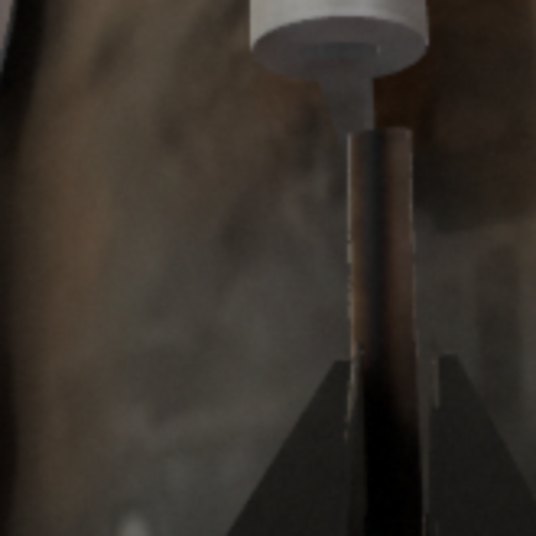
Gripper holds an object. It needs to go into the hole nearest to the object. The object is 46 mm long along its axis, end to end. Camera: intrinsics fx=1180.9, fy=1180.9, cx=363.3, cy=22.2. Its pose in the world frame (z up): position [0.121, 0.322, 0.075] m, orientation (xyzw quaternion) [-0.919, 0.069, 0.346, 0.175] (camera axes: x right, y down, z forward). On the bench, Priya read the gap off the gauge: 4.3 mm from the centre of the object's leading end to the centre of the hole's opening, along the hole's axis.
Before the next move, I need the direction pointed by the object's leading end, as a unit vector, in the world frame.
[-0.02, 1.00, 0.02]
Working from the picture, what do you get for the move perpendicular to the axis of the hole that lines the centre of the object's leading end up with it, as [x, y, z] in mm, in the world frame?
[1.7, 0.1, 5.9]
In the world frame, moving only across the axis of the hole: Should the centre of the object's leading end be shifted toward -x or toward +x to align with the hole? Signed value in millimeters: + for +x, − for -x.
1.7
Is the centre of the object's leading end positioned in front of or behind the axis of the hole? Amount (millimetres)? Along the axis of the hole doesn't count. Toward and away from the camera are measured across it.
behind, 5.5 mm
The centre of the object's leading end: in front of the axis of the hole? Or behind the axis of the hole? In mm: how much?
behind, 5.5 mm
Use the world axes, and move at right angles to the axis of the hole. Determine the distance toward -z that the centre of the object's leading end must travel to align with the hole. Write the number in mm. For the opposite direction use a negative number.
-5.9
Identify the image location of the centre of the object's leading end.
(378, 131)
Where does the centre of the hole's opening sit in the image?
(339, 50)
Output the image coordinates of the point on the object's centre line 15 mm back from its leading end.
(386, 340)
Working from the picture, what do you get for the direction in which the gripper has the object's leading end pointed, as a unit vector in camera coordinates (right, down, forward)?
[-0.03, -0.93, 0.37]
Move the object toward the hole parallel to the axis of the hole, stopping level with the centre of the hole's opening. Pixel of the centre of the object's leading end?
(376, 77)
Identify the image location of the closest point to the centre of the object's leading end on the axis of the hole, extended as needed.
(341, 107)
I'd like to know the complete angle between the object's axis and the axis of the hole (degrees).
2 deg
